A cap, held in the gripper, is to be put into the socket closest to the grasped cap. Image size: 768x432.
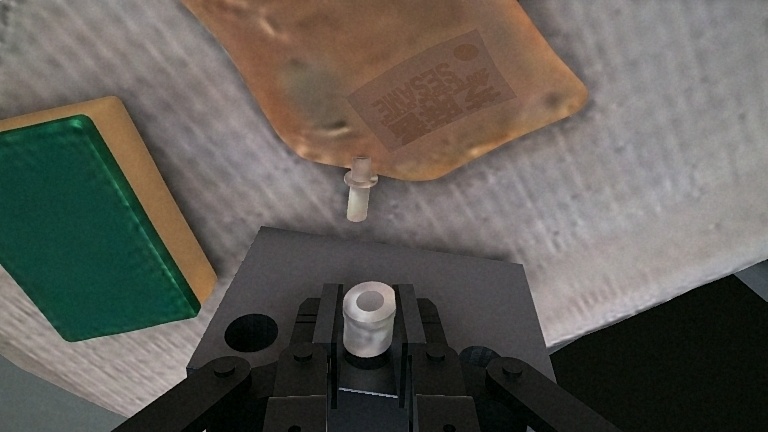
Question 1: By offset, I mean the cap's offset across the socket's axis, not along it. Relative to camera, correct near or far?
Far
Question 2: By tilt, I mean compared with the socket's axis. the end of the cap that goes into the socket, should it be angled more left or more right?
left
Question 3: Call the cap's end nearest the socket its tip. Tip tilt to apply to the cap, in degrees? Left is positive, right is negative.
+3°
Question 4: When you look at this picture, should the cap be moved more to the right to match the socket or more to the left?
right
